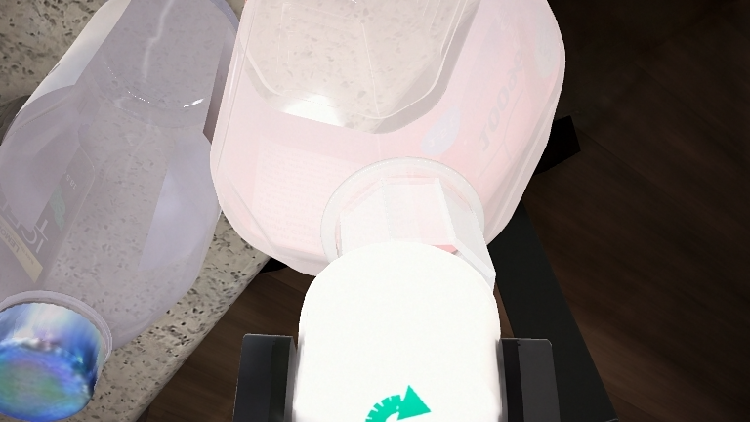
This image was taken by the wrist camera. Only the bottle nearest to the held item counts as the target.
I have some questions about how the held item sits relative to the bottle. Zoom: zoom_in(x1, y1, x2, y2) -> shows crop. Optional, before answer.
zoom_in(150, 22, 550, 422)
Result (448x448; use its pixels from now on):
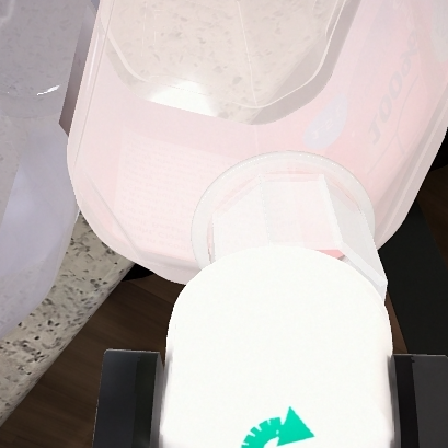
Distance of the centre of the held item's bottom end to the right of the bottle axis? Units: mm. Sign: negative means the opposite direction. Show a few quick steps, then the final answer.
Leading end at (279, 335), bottle at (300, 310)
Gap along the axis ≈ 5.6 mm
Pushed straight on, it lands at (275, 311)
Its miss has a component of 25.0 px left
Scale that way ≈ 6.48 px/mm
Offset = 25.0 / 6.48 = 3.9 mm
Final answer: -3.9
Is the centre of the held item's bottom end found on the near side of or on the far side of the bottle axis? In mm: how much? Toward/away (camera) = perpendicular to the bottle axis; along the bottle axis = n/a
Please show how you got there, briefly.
Leading end at (279, 335), bottle at (300, 310)
Gap along the axis ≈ 5.6 mm
Pushed straight on, it lands at (275, 311)
Its miss has a component of 3.3 px to the near side
Scale that way ≈ 5.01 px/mm
Offset = 3.3 / 5.01 = 0.7 mm
Final answer: Near side, 0.7 mm
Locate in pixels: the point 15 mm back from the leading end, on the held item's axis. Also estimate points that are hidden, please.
(279, 409)
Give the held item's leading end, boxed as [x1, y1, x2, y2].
[170, 244, 389, 415]
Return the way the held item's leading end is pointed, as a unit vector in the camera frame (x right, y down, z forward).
[0.03, -0.54, 0.84]
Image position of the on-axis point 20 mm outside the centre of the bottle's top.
(319, 405)
